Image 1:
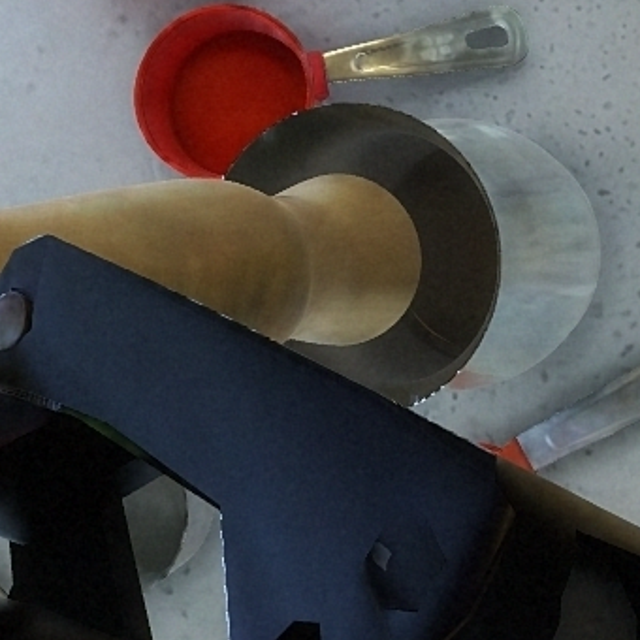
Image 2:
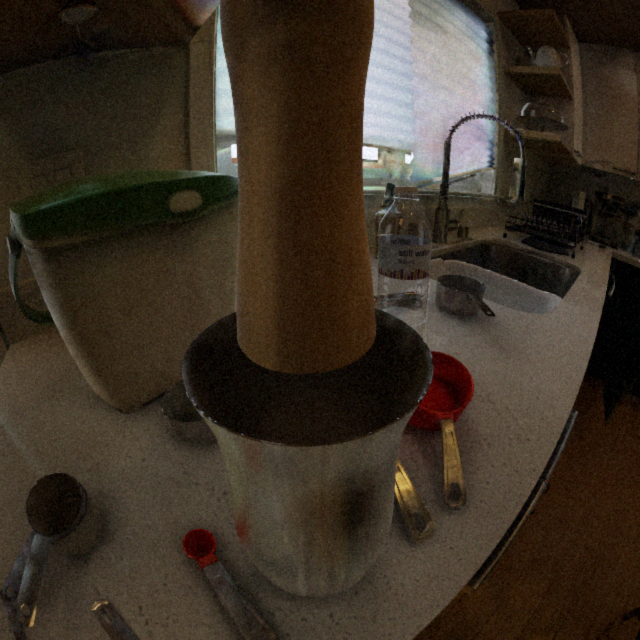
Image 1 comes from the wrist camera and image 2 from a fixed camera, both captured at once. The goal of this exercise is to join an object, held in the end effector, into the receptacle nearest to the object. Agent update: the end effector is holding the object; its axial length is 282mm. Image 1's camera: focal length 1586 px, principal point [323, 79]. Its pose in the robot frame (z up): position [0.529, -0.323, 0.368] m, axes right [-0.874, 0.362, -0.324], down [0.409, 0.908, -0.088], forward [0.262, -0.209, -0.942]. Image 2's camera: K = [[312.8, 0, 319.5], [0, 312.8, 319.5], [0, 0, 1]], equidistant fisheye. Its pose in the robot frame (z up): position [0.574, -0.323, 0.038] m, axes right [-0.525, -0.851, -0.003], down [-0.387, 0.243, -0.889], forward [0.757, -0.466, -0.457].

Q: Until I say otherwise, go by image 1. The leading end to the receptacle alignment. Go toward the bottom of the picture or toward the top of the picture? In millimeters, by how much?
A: 0 mm

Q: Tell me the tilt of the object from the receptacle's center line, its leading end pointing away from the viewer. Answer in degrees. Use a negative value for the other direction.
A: +1.6

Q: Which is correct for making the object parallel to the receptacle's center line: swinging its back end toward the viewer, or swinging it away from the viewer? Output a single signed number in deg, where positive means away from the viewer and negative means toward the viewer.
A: +1.6
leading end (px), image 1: [340, 258]
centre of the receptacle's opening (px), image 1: [348, 258]
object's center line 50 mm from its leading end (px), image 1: [275, 269]
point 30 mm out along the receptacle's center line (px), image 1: [308, 261]
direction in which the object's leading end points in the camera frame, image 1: [0.30, 0.06, 0.95]
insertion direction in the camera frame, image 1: [0.32, 0.09, 0.94]
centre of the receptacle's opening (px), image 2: [306, 350]
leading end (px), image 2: [306, 334]
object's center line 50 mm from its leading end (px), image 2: [299, 164]
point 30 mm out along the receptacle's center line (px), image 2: [304, 258]
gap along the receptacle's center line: 6 mm
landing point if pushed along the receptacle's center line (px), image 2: [307, 349]
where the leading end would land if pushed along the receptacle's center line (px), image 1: [347, 258]
